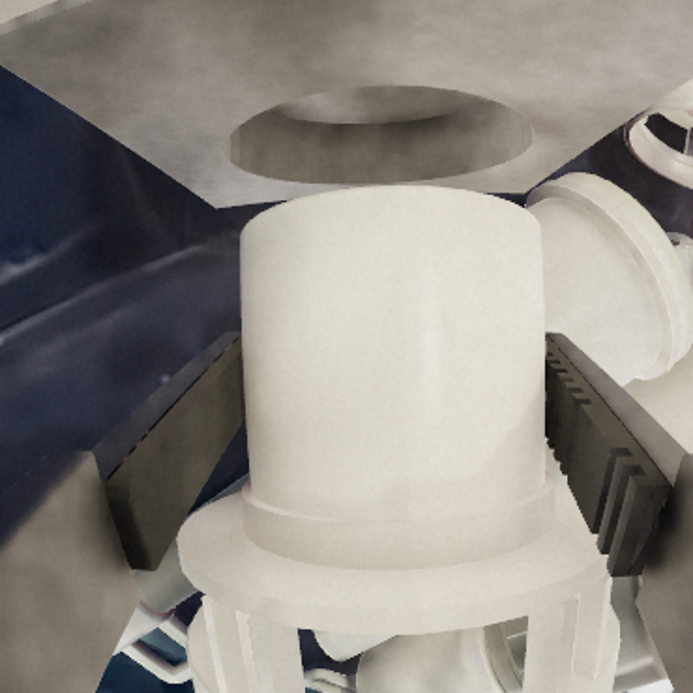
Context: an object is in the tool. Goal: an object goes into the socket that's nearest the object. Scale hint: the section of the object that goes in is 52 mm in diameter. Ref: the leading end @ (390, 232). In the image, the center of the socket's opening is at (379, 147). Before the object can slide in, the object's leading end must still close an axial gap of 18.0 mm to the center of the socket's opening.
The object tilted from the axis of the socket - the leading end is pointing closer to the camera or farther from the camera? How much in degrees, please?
5 degrees farther
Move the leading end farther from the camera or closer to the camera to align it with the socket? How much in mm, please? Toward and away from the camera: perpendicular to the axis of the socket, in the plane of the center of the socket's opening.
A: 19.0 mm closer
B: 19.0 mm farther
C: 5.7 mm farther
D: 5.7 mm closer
C
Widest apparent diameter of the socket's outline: 309 px
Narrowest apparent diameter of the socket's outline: 98 px
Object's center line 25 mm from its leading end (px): (394, 372)
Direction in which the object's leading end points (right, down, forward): [-0.03, -0.99, -0.17]
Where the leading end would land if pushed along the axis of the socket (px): (385, 137)
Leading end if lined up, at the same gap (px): (384, 237)
